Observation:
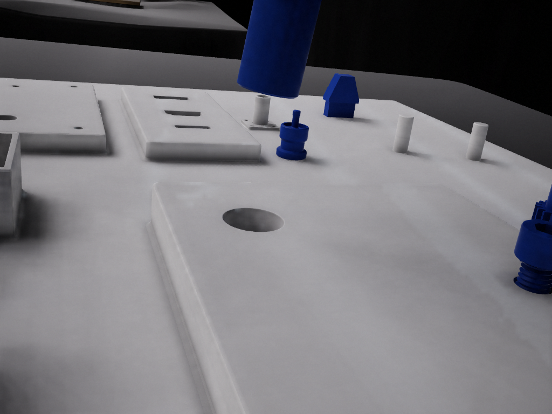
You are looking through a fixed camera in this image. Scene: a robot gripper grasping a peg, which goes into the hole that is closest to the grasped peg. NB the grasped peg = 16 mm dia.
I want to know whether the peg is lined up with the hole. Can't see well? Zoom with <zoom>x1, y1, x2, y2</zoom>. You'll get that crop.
<zoom>100, 0, 420, 320</zoom>
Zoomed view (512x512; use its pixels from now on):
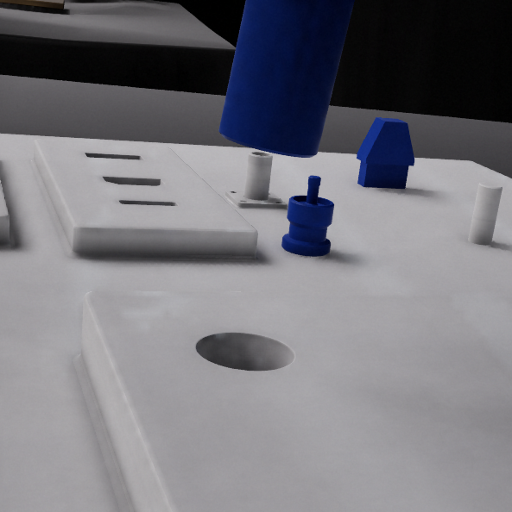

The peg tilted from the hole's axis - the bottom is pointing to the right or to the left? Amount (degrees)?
6° left

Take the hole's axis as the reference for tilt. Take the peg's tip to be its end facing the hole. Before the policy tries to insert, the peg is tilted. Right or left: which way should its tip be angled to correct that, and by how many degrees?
Right, 6 degrees

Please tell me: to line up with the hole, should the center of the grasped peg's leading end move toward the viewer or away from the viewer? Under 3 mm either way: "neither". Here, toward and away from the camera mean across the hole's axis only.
neither

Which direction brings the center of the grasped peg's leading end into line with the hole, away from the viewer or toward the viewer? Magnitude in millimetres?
0.4 mm toward

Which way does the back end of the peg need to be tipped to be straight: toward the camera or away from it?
The back end needs to be tipped toward the camera.

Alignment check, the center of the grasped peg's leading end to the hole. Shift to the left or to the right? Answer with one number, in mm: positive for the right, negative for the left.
0.1
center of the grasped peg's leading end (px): (267, 144)
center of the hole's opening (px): (245, 350)
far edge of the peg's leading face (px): (268, 138)
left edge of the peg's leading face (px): (218, 133)
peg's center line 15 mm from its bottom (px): (289, 49)
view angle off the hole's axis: 68°
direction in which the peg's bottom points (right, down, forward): [-0.23, 0.92, 0.32]
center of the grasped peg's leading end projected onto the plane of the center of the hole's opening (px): (244, 349)
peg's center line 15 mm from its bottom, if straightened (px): (278, 47)
